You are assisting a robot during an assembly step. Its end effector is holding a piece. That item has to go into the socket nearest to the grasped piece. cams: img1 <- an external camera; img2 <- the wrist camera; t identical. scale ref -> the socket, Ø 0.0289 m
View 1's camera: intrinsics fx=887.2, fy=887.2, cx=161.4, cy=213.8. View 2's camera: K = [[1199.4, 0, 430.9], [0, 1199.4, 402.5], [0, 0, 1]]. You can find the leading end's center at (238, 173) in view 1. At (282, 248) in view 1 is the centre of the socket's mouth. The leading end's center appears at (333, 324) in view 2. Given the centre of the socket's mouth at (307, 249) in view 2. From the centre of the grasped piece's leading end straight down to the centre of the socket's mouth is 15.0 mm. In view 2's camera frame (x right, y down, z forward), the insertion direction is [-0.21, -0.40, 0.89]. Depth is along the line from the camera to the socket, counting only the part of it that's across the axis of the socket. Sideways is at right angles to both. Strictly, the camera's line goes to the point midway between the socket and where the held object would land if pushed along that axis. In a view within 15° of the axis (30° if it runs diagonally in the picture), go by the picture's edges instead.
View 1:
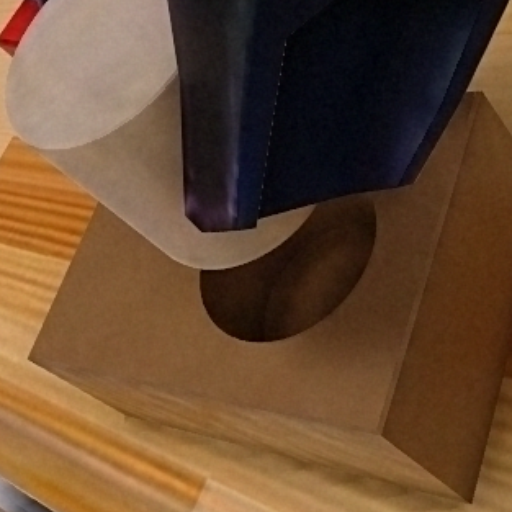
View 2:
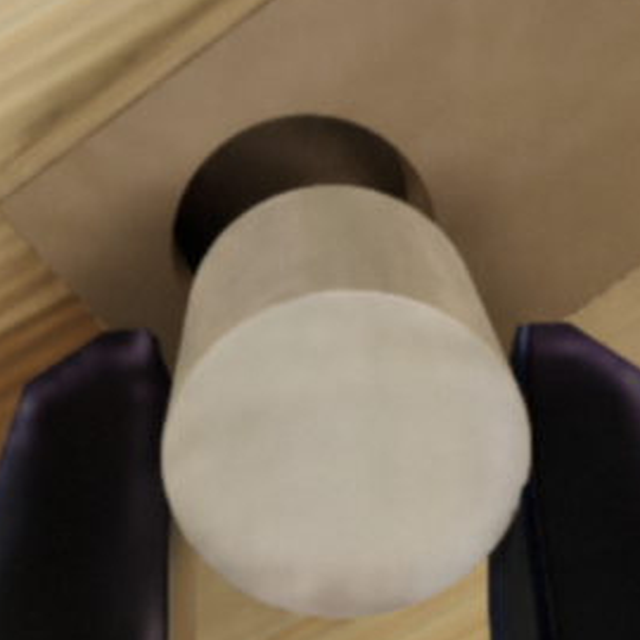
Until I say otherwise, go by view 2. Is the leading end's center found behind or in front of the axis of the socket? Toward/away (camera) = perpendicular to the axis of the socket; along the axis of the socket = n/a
behind
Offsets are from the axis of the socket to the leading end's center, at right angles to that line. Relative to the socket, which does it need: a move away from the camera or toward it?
toward
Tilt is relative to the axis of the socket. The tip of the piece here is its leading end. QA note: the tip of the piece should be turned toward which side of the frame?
Left
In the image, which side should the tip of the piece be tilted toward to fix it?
Left
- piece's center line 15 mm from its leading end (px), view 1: (175, 111)
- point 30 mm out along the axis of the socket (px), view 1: (152, 129)
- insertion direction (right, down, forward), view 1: [0.61, 0.50, 0.62]
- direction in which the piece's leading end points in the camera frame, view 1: [0.56, 0.46, 0.69]
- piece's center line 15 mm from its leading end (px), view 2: (340, 386)
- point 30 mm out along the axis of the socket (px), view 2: (347, 348)
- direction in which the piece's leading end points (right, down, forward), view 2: [-0.11, -0.42, 0.90]
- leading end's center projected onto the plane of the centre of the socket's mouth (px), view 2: (315, 277)
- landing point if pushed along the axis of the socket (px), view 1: (296, 229)
